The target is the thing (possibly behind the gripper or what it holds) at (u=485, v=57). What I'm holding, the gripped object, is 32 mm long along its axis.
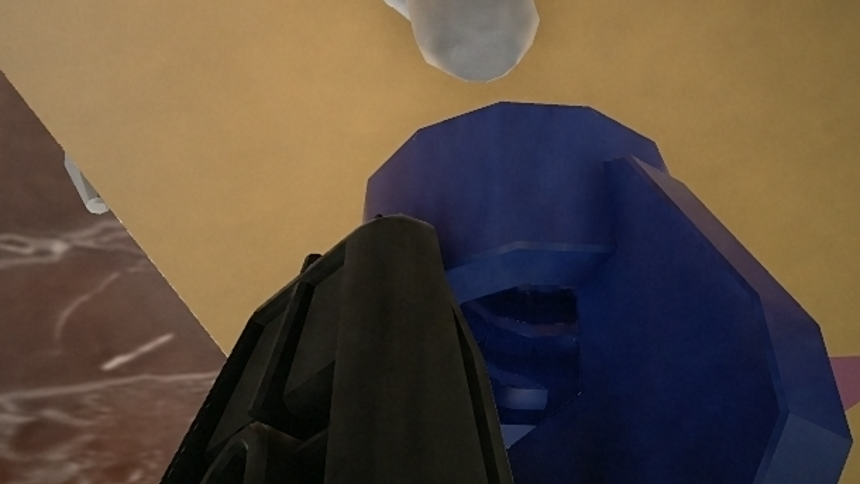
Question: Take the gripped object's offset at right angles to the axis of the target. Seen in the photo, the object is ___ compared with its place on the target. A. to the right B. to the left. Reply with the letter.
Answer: B
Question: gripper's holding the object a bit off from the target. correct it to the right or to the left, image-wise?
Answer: to the right
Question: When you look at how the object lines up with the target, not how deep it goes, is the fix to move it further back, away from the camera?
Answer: No
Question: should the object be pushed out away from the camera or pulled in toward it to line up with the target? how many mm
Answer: pulled in toward the camera, 3.0 mm
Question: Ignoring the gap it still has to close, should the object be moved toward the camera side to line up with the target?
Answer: Yes
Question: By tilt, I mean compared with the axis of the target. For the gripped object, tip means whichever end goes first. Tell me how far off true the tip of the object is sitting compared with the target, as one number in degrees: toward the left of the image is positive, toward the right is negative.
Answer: -7°
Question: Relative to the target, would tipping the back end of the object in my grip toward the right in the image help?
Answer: Yes
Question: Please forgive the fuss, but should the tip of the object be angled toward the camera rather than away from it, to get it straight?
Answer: Yes
